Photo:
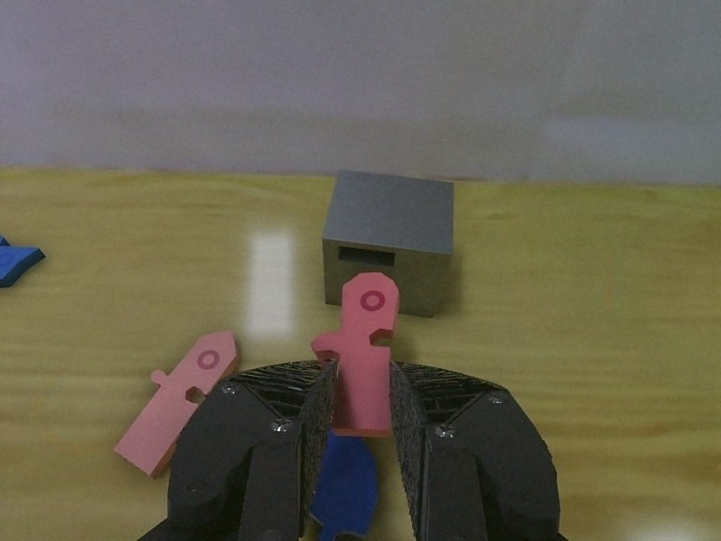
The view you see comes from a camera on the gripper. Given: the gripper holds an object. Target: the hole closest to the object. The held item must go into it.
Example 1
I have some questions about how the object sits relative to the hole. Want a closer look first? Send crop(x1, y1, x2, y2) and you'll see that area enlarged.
crop(250, 230, 520, 500)
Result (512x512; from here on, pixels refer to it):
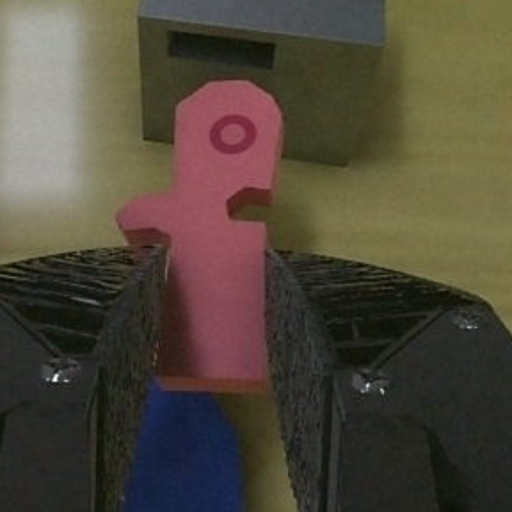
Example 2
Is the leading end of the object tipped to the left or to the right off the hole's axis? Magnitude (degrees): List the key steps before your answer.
Leading end at (231, 89)
50 mm back along its center line: (215, 302)
If it were straight, that would be at (200, 299)
The difference has a component of 15.3 px to the right
At about 5.29 px/mm, that's 15.3 / 5.29 = 2.9 mm
Its rear end leans asin(2.9 / 50) = 3° that way, so its leading end points to the left
Answer: 3° left
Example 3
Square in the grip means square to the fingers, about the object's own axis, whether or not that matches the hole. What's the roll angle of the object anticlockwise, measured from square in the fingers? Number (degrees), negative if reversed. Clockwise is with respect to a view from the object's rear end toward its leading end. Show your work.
Across its leading end, its midline runs from (206, 90) to (256, 89)
Square in the fingers, that would run from (205, 88) to (256, 91)
So it's rolled about 8° anticlockwise
Answer: 8
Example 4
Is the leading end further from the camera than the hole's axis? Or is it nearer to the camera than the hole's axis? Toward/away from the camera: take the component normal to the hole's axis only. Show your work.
Leading end at (231, 89), hole at (220, 50)
Gap along the axis ≈ 13.4 mm
Pushed straight in, it lands at (238, 44)
Its miss has a component of 8.5 px nearer to the camera
Scale that way ≈ 2.73 px/mm
Offset = 8.5 / 2.73 = 3.1 mm
Answer: nearer
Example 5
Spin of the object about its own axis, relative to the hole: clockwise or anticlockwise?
anticlockwise
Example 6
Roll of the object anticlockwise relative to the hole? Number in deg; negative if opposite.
9
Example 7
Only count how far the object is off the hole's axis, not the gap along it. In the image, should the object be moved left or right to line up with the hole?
Left
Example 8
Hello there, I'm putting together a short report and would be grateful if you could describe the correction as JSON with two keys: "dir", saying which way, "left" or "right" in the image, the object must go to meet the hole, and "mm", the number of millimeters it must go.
{"dir": "left", "mm": 3.9}
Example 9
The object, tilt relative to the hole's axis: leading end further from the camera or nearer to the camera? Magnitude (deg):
0°
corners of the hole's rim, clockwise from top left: (166, 29), (276, 43), (272, 69), (167, 56)
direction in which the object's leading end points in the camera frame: [0.07, -0.79, 0.60]
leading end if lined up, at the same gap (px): (213, 95)
